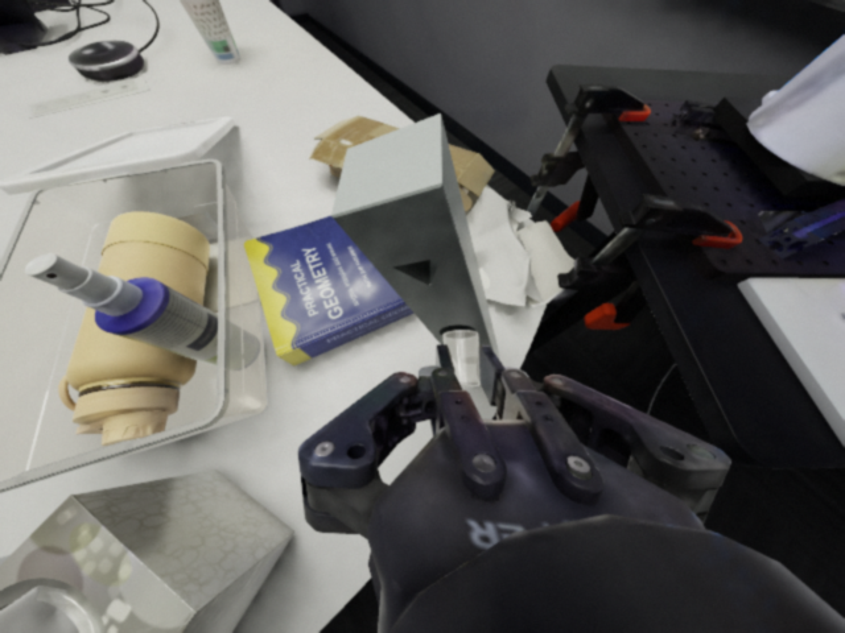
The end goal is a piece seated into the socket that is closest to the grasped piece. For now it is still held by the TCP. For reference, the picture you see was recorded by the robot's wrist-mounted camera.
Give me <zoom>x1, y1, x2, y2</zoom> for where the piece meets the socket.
<zoom>400, 270, 540, 410</zoom>
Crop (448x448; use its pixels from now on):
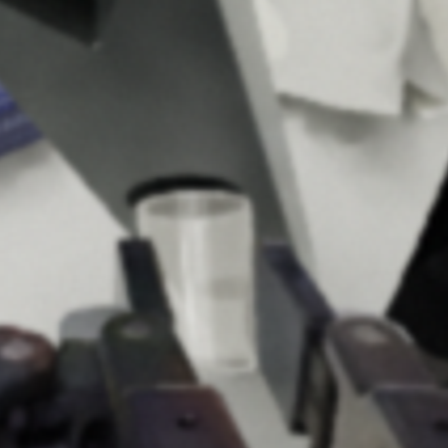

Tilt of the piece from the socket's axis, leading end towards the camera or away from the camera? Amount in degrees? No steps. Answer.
6° towards

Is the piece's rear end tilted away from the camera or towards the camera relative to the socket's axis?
away

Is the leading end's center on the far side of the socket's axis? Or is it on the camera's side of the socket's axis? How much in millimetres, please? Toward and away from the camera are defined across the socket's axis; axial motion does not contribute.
Hard to tell from this view: probably between 4.0 mm to the camera's side and 7.0 mm to the far side. I'd look again from closer, or from another side.

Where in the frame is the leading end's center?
(193, 205)

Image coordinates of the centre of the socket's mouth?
(183, 197)

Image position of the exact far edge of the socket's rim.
(184, 218)

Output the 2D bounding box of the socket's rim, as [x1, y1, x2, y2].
[125, 174, 242, 218]

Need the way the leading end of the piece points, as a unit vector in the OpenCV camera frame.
[0.01, -0.94, 0.33]

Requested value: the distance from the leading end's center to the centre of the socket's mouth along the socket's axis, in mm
2.0

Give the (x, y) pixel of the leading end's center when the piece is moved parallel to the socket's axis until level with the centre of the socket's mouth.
(193, 197)

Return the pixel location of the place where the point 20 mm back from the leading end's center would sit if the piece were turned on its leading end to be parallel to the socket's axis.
(197, 296)
